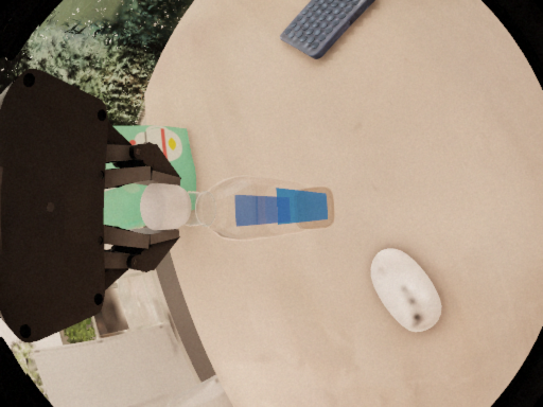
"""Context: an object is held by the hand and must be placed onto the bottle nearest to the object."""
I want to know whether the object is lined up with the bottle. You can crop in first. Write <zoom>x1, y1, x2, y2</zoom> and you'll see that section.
<zoom>110, 160, 220, 270</zoom>
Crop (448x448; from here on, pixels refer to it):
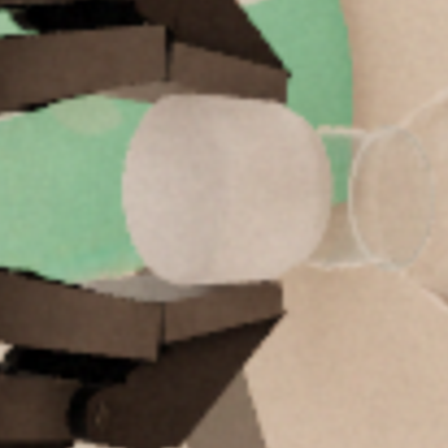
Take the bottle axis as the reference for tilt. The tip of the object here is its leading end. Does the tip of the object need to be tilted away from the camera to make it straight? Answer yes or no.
no
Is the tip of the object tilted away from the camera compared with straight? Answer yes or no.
yes
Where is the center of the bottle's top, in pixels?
(318, 198)
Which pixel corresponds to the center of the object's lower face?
(277, 189)
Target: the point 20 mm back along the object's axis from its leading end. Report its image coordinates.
(191, 188)
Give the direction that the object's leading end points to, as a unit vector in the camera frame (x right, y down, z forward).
[0.41, 0.02, 0.91]
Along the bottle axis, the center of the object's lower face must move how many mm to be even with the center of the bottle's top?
9 mm
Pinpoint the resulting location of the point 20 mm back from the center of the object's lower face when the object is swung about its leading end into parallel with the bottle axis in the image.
(176, 188)
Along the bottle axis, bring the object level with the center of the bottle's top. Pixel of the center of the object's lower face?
(319, 189)
